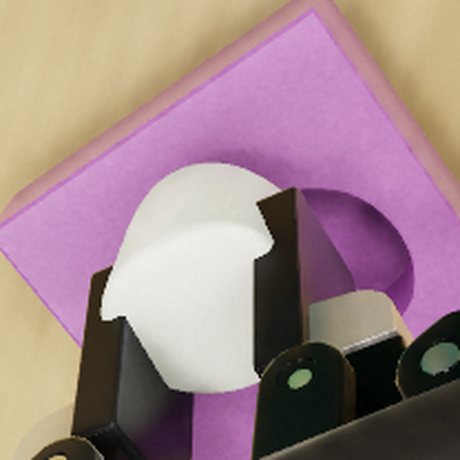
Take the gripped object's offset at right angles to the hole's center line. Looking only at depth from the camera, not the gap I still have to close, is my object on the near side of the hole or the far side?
It's on the near side.

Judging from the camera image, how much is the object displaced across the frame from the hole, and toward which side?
16.6 mm toward the left

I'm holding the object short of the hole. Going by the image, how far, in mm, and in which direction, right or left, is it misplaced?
16.6 mm, left
